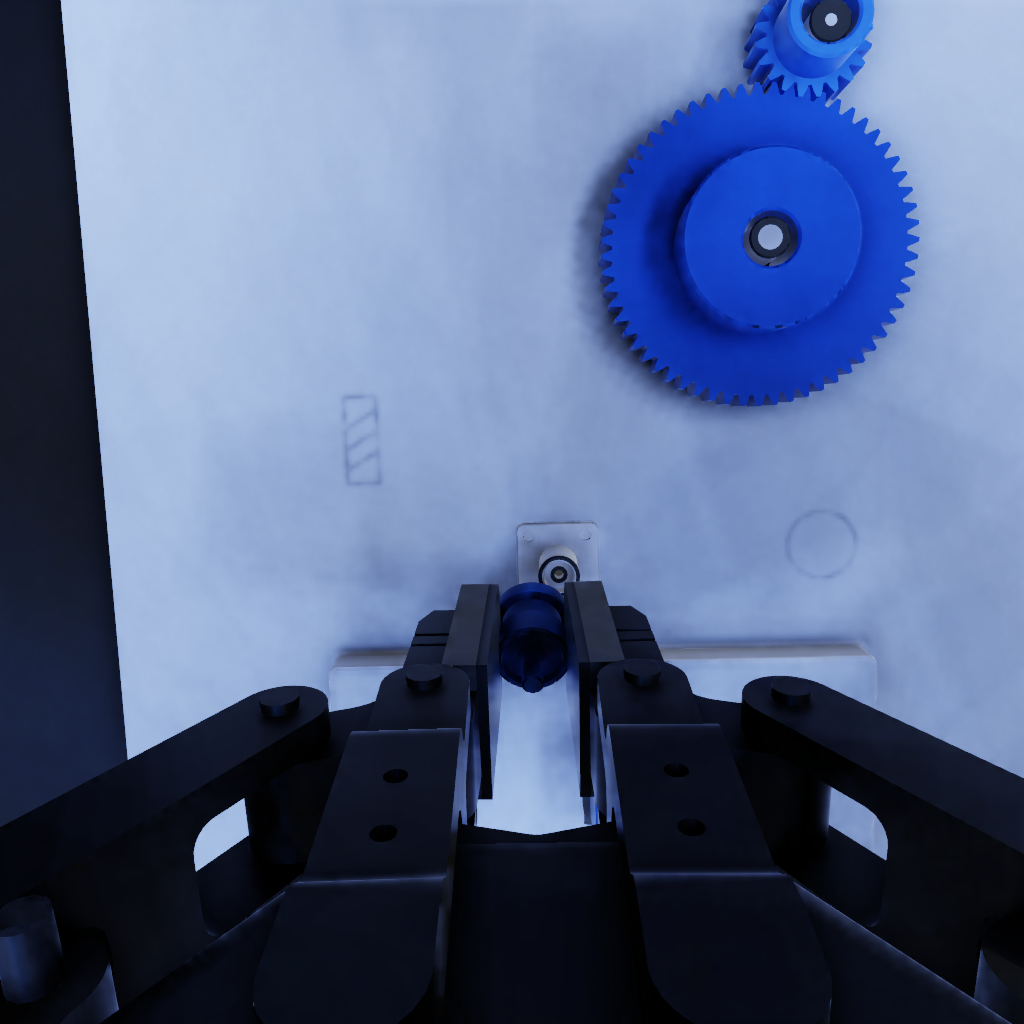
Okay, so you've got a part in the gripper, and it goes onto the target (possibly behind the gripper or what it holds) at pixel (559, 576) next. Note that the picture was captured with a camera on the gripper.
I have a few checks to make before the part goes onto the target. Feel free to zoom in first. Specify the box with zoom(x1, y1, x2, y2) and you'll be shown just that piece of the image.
zoom(460, 490, 650, 680)
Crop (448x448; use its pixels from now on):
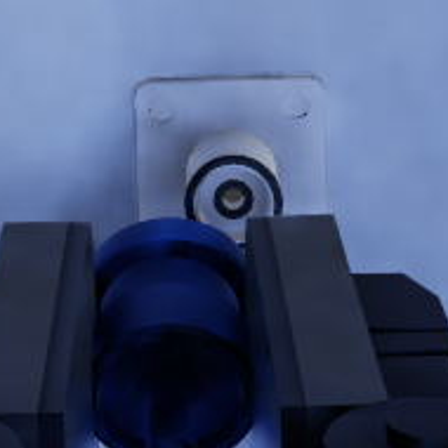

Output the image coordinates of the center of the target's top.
(234, 204)

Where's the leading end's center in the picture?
(169, 289)

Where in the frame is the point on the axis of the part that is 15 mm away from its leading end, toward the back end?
(170, 399)

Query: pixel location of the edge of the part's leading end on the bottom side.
(169, 362)

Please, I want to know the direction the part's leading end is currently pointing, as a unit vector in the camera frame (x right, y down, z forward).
[0.02, -0.45, 0.89]

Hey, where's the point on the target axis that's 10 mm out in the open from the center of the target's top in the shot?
(235, 228)

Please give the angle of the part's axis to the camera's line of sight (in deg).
33.7

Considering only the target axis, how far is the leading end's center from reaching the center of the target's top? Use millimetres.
Hard to tell when looking along the axis: about 1 to 19 mm. A look from the side would settle it.

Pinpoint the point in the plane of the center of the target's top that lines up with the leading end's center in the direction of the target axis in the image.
(171, 274)

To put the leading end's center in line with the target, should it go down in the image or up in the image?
up

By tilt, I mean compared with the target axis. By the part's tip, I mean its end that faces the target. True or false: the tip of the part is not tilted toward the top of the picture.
False

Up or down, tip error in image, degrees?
Up 20.3°
